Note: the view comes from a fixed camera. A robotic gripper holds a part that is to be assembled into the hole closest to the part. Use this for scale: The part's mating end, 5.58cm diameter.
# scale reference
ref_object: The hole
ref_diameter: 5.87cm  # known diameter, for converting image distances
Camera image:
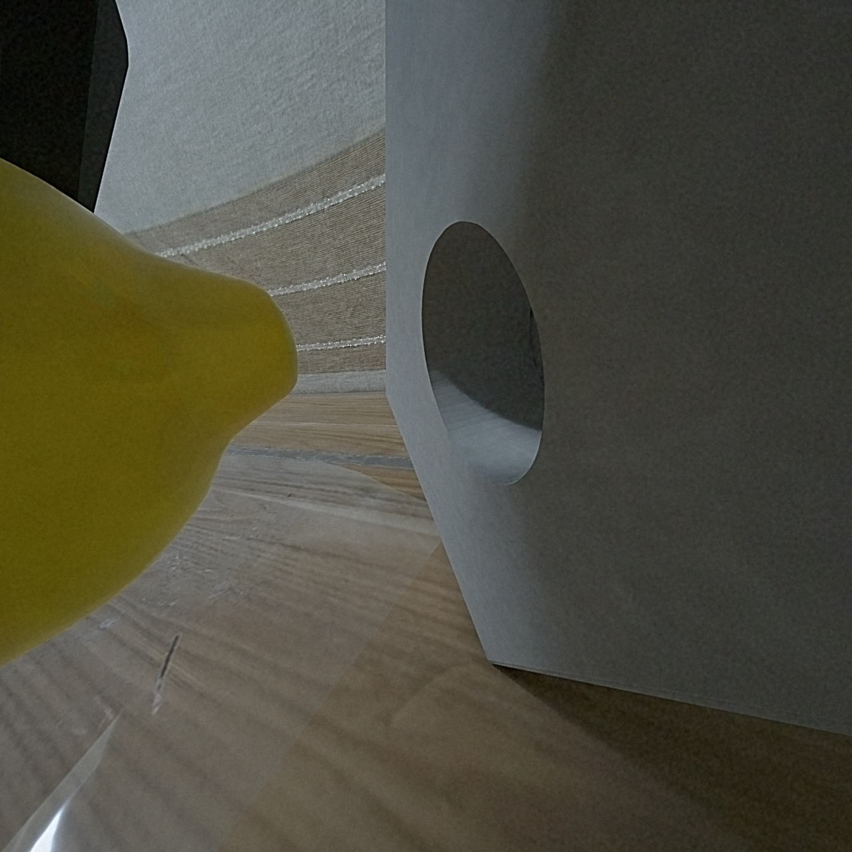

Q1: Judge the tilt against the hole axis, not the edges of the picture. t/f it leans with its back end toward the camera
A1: true

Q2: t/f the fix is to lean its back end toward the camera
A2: false

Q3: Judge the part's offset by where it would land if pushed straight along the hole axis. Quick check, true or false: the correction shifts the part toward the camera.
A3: False

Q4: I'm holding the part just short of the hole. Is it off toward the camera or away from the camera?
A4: It's off toward the camera.

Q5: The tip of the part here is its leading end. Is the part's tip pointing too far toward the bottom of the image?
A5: No

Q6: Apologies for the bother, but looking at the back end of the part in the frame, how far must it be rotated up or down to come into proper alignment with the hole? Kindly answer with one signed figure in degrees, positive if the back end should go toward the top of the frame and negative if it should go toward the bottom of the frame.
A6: +3°

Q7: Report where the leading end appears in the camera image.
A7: (292, 337)

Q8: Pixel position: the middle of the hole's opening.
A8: (465, 365)

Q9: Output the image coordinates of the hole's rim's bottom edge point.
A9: (484, 479)

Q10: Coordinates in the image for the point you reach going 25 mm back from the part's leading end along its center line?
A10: (85, 380)

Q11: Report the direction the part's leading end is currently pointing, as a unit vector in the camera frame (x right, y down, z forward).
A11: [0.85, -0.32, 0.42]

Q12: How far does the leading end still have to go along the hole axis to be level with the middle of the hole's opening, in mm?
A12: 35.6 mm

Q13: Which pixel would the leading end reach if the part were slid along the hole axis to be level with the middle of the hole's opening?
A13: (495, 303)
